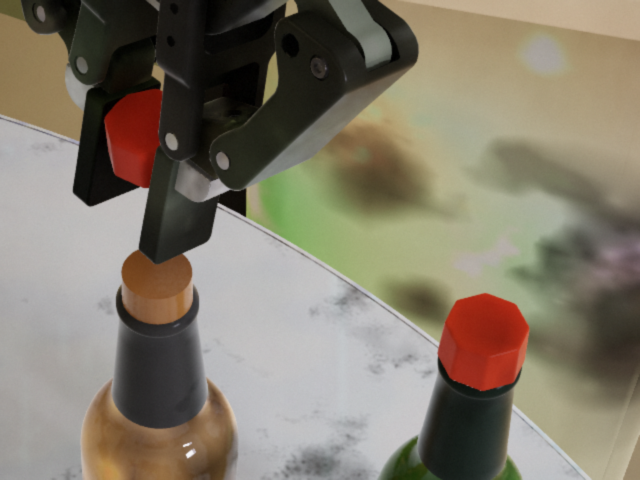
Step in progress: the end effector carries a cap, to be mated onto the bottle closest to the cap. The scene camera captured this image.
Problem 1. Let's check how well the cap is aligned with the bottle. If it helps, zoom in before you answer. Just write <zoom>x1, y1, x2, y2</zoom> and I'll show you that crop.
<zoom>0, 20, 330, 350</zoom>
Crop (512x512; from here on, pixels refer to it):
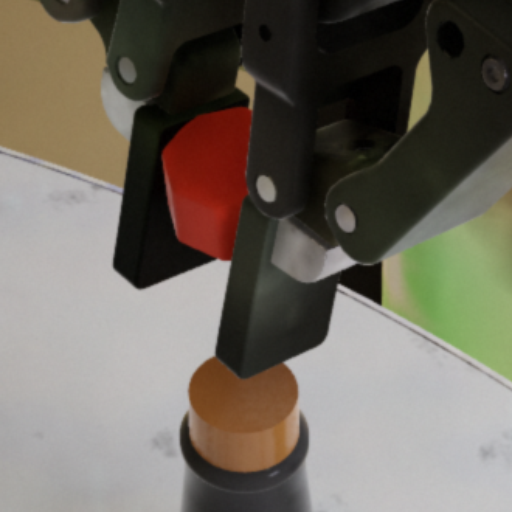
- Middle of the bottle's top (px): (243, 390)
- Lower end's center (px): (237, 207)
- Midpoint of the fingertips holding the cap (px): (217, 306)
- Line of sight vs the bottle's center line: 41 degrees
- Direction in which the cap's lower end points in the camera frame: [0.02, 0.61, 0.79]
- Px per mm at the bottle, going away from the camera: 4.2
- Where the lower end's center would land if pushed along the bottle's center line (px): (238, 344)
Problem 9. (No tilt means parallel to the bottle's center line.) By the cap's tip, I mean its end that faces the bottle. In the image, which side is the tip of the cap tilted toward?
Right
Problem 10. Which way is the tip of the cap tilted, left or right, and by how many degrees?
Right, 5 degrees
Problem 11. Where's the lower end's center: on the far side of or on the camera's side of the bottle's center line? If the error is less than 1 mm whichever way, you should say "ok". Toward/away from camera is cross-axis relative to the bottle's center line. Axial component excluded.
Far side
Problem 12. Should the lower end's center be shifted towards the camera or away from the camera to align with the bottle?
Towards
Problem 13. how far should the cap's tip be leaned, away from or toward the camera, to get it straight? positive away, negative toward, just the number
-4°
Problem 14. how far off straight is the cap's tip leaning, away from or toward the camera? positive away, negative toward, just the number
+4°
